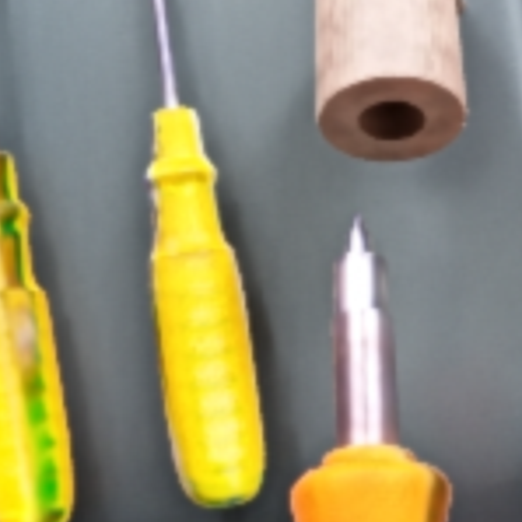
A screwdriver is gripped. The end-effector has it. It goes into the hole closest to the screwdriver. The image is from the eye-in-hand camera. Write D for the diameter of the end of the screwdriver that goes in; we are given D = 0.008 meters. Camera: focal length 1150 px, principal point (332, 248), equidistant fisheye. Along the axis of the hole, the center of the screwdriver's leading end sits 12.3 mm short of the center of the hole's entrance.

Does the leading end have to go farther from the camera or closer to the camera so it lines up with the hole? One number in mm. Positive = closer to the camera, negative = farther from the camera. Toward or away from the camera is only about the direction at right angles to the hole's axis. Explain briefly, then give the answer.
Leading end at (357, 213), hole at (392, 121)
Gap along the axis ≈ 12.3 mm
Pushed straight in, it lands at (355, 139)
Its miss has a component of 16.9 px farther from the camera
Scale that way ≈ 4.11 px/mm
Offset = 16.9 / 4.11 = 4.1 mm
Answer: +4.1
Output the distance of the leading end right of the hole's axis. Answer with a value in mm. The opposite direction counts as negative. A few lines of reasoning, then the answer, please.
Leading end at (357, 213), hole at (392, 121)
Gap along the axis ≈ 12.3 mm
Pushed straight in, it lands at (355, 139)
Its miss has a component of 37.4 px left
Scale that way ≈ 7.11 px/mm
Offset = 37.4 / 7.11 = 5.3 mm
Answer: -5.3
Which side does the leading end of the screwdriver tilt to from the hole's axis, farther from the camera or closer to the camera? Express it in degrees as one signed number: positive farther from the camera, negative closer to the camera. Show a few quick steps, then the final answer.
Leading end at (357, 213)
30 mm back along its center line: (367, 420)
If it were straight, that would be at (363, 419)
The difference has a component of 1.7 px farther from the camera
At about 2.86 px/mm, that's 1.7 / 2.86 = 0.6 mm
Its back end leans asin(0.6 / 30) = 1° that way, so its leading end points closer to the camera
Answer: -1
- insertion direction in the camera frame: [-0.01, -0.87, 0.49]
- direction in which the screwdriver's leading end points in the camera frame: [-0.03, -0.88, 0.48]
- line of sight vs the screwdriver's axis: 60°
